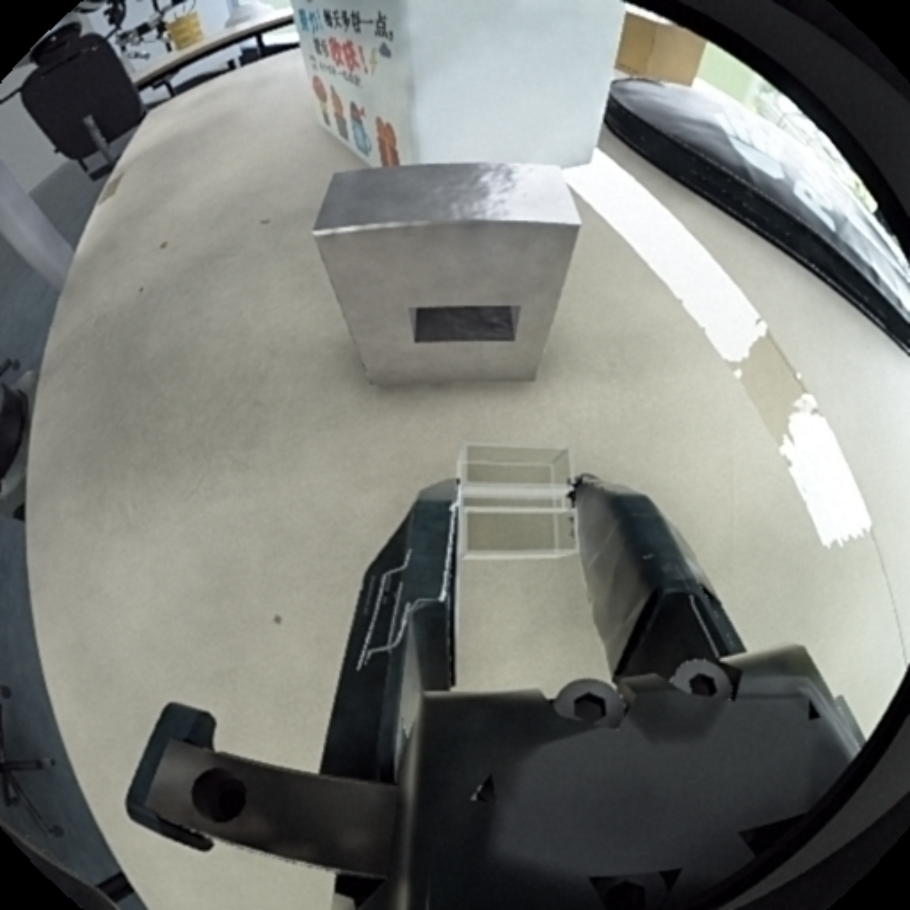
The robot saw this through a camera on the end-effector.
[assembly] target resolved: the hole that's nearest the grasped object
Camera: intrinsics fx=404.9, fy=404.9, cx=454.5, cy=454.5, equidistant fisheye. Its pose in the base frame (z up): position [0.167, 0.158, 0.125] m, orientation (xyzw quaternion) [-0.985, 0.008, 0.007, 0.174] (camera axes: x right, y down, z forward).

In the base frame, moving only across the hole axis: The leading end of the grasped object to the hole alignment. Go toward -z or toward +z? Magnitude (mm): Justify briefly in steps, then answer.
Move to the right ≈ -11.1 mm, along [1.00, 0.00, 0.09]
Move further from the camera ≈ -11.8 mm, along [0.09, 0.00, -1.00]
z: -11.1 × 0.09 + -11.8 × -1.0 = 10.8 mm
Answer: 10.8 mm +z
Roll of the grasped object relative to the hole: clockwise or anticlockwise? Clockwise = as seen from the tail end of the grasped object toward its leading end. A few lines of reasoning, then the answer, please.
Across its leading end, its midline runs from (459, 451) to (561, 455)
Matched to the hole, that would run from (459, 453) to (563, 453)
So it's rolled about 6° clockwise
Answer: Clockwise
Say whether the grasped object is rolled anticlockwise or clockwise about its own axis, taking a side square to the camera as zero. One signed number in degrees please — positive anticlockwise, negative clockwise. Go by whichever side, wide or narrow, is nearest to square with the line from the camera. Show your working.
Across its leading end, its midline runs from (459, 451) to (561, 455)
Square to the camera, that would run from (459, 455) to (564, 450)
So it's rolled about 14° clockwise
Answer: -14
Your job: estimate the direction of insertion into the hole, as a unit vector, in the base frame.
[0.00, 1.00, 0.00]
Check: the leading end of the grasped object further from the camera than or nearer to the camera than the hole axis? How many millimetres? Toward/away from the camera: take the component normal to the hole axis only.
11.8 mm further
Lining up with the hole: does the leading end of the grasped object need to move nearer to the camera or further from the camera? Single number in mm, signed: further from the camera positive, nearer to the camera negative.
-11.8
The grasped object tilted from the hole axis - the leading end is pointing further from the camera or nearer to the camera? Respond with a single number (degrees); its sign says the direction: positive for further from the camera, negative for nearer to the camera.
-1
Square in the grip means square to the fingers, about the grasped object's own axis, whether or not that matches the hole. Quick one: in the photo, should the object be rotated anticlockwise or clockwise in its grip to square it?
It should be rotated anticlockwise in its grip.
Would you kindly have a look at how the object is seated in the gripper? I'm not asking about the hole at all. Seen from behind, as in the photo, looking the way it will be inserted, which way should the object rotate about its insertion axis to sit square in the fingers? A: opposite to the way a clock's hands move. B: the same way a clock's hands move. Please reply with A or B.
A
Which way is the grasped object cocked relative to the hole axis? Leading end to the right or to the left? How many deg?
1° right
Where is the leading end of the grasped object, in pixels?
(512, 453)
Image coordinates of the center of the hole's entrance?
(464, 324)
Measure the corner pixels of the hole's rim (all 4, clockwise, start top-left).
(408, 307), (521, 305), (514, 341), (414, 343)
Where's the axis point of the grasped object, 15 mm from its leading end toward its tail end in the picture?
(514, 507)
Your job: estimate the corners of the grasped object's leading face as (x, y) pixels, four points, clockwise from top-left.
(462, 441), (571, 445), (553, 463), (456, 460)
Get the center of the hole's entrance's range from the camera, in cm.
11.7 cm
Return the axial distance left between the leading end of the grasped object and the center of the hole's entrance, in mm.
35.2
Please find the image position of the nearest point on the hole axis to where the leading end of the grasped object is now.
(468, 438)
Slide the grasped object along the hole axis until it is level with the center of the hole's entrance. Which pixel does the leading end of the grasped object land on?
(503, 346)
